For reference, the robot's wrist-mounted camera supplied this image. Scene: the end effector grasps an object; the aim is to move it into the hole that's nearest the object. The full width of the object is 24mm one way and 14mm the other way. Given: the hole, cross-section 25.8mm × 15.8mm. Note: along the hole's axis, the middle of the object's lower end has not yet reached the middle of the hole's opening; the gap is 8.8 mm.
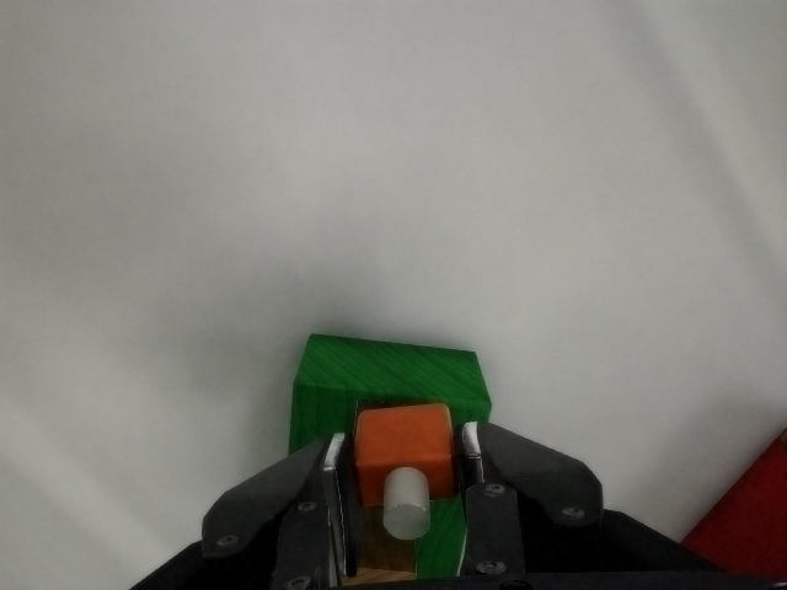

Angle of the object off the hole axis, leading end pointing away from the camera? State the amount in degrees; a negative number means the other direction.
-0.9

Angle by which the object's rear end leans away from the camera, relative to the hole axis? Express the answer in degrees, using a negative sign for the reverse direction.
0.9

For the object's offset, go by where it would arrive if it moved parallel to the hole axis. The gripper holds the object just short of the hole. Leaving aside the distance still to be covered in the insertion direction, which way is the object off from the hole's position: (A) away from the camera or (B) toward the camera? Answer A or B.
B

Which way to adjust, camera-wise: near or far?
Far.

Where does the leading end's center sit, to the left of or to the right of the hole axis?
right

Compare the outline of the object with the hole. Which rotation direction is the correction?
Clockwise

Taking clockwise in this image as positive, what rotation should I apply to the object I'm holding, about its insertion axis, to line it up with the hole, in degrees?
+13.5°

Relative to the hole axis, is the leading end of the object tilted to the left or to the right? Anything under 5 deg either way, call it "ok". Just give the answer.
ok
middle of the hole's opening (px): (399, 430)
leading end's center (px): (405, 425)
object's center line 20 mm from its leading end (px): (406, 473)
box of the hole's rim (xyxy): [350, 400, 449, 459]
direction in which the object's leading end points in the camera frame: [0.01, -0.35, 0.94]
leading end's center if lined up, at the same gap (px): (399, 448)
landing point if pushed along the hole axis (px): (404, 408)
